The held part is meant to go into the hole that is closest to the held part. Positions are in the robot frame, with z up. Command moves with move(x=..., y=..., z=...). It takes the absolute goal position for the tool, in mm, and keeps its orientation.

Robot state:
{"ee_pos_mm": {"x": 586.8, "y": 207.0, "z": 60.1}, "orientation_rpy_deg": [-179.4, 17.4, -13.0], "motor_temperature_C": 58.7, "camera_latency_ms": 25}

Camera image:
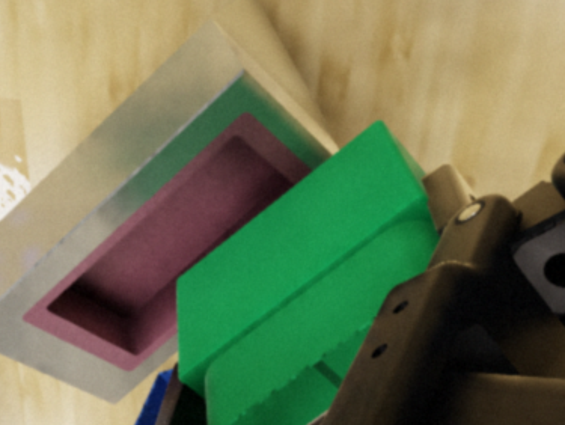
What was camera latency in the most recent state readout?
25 ms
